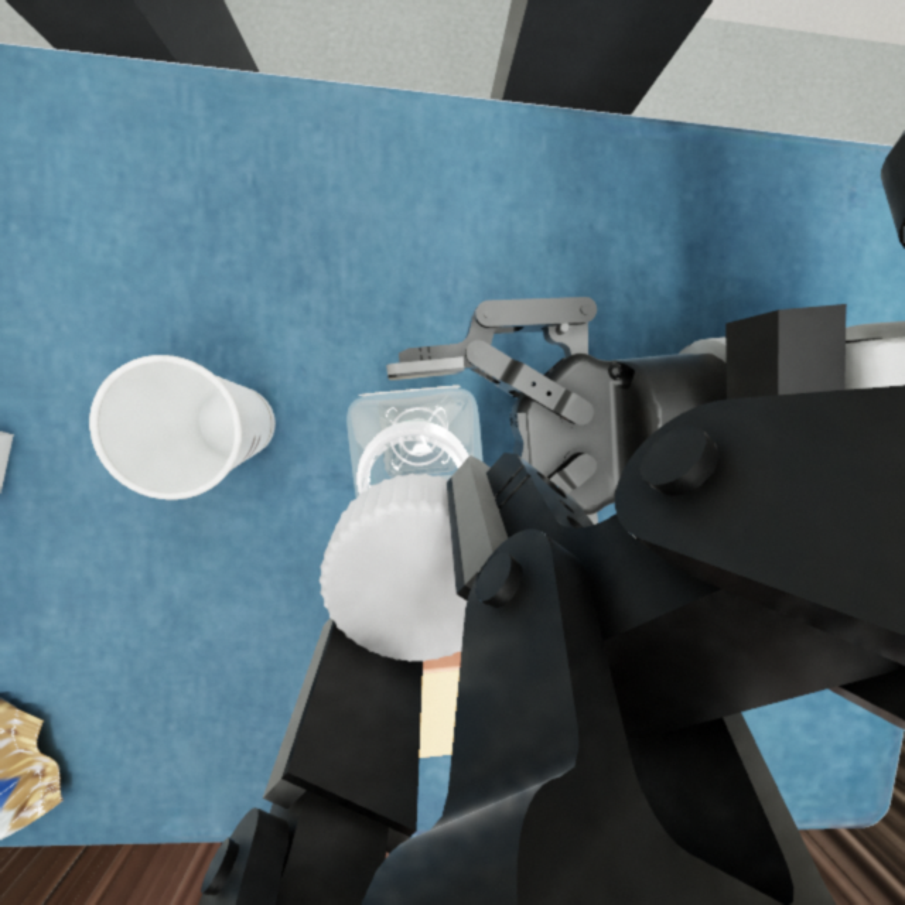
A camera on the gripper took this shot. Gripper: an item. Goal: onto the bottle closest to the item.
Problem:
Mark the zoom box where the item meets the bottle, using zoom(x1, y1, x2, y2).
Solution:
zoom(250, 370, 610, 730)
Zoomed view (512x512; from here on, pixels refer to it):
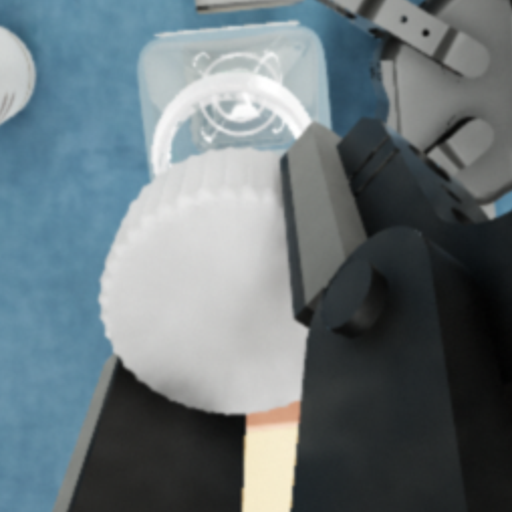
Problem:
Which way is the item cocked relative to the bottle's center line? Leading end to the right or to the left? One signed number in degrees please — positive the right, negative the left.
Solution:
2
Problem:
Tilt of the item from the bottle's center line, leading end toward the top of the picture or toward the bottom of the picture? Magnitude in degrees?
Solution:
up, 12°
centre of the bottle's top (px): [234, 167]
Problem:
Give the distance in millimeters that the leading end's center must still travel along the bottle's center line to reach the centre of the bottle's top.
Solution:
Can't tell exactly from nearly end-on: probably 25 to 39 mm. A side view would help.
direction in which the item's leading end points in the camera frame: [-0.04, -0.33, 0.94]
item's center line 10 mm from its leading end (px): [237, 295]
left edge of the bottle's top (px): [158, 168]
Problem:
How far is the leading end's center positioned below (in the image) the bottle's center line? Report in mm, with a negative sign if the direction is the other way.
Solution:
7.9
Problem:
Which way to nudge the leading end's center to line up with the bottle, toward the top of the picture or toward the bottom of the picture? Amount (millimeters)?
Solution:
up, 7.9 mm
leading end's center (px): [240, 256]
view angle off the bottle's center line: 11°
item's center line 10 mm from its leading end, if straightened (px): [239, 281]
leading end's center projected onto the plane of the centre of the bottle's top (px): [241, 205]
